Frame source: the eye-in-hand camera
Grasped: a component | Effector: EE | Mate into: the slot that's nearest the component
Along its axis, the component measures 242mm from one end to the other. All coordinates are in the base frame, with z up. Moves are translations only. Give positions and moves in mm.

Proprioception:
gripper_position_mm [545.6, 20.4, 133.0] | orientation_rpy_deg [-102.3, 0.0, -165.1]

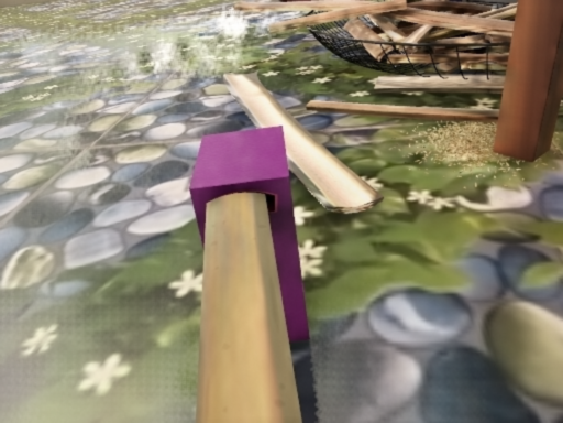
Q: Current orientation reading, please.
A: [-102.3, 0.0, -165.1]

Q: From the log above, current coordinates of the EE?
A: [545.6, 20.4, 133.0]
